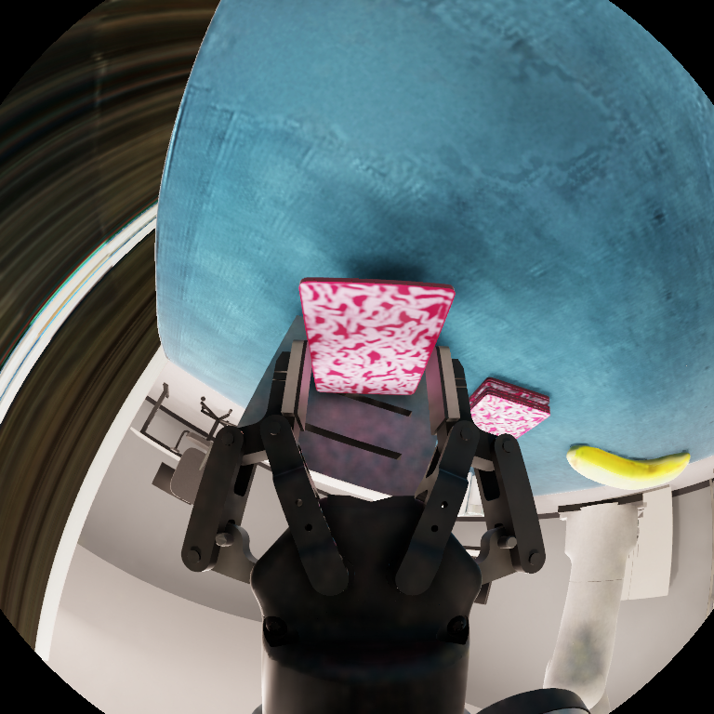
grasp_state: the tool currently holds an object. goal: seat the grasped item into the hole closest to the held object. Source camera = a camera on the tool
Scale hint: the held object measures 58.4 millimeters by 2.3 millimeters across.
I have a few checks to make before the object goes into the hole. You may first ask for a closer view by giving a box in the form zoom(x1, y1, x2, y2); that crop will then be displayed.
zoom(230, 240, 460, 470)
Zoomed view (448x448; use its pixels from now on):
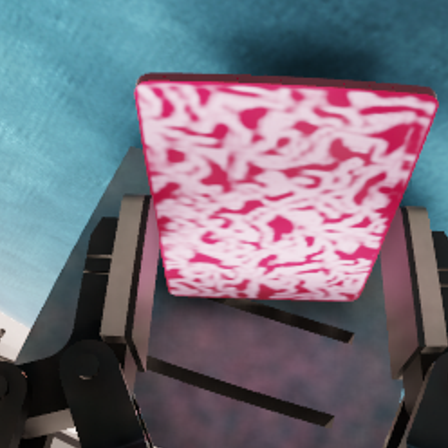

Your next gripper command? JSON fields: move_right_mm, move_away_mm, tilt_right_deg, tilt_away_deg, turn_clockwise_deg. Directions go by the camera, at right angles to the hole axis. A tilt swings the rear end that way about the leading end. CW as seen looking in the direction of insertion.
{"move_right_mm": 0.7, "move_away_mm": -2.7, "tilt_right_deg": 4, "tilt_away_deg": 2, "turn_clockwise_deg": 16}

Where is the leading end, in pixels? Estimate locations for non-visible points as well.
[264, 295]

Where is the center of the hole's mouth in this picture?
[262, 310]

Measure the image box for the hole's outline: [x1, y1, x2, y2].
[169, 275, 354, 344]

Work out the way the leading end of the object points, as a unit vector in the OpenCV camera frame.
[-0.03, 0.54, 0.84]

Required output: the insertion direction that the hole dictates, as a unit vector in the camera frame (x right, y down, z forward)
[-0.11, 0.55, 0.82]

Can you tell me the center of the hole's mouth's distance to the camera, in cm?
18.4 cm

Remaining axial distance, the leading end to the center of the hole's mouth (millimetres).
4.6 mm

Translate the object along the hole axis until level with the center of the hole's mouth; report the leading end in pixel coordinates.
[262, 302]

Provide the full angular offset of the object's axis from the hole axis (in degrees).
5°
